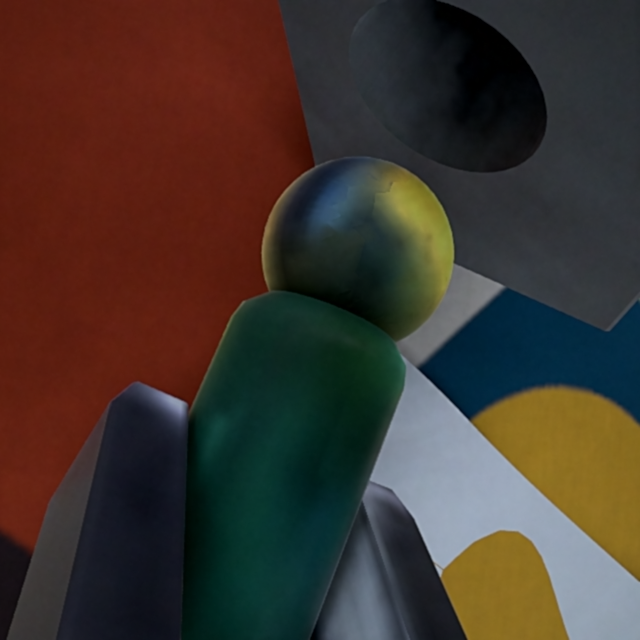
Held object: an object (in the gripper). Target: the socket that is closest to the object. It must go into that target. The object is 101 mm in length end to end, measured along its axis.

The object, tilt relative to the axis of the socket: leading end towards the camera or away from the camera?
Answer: towards

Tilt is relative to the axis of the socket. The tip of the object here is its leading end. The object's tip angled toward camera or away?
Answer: toward

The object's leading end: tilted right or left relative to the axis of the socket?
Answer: left
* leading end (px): (391, 172)
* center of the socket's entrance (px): (442, 96)
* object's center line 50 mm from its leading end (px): (250, 519)
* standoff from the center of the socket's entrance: 15 mm
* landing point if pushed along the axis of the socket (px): (439, 97)
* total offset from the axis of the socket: 1 mm
